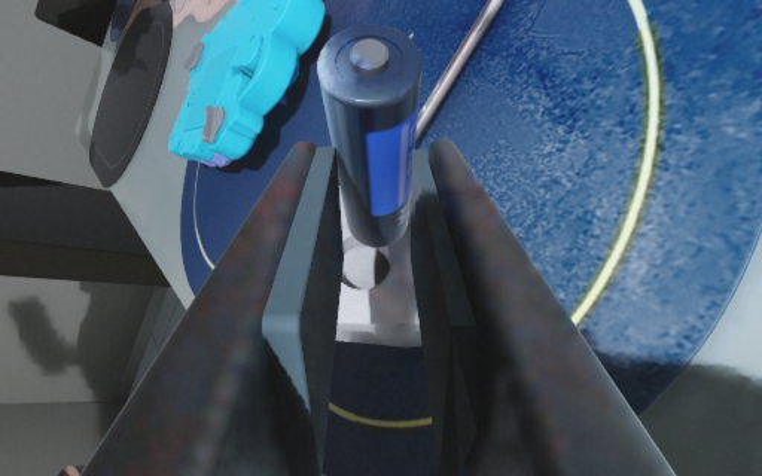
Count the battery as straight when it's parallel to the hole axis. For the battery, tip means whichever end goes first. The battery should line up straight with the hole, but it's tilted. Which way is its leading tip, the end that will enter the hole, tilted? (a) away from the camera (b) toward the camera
b

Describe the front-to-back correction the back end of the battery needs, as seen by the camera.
Leaning toward the camera

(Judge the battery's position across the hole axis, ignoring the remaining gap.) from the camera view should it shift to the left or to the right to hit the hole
to the left
